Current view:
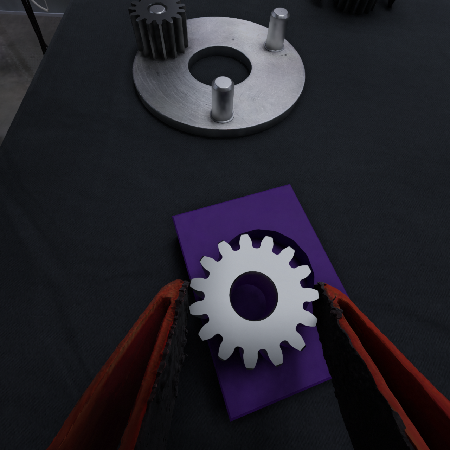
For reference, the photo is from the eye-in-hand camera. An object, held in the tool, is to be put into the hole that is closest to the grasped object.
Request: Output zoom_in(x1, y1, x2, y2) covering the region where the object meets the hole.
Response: zoom_in(120, 180, 390, 450)
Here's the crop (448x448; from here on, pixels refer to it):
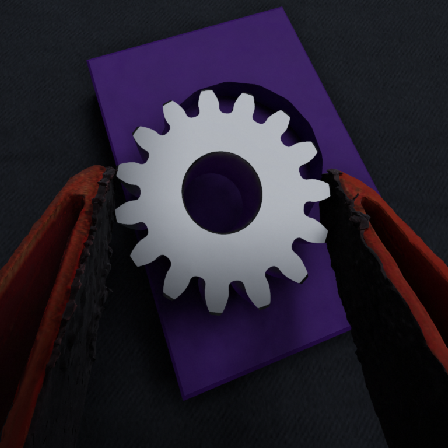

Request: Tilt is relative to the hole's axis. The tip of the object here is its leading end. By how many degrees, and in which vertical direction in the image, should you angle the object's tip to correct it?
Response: 3° down

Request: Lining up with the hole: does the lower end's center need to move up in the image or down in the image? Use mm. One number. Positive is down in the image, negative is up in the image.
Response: -13.8

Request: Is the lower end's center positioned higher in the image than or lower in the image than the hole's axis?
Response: lower
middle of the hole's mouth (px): (240, 157)
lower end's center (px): (212, 204)
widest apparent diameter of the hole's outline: 170 px
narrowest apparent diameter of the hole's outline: 156 px
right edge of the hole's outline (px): (322, 158)
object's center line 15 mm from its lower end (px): (217, 197)
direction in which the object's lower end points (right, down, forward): [0.01, 0.37, 0.93]
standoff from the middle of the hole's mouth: 7.6 mm
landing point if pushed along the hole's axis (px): (208, 208)
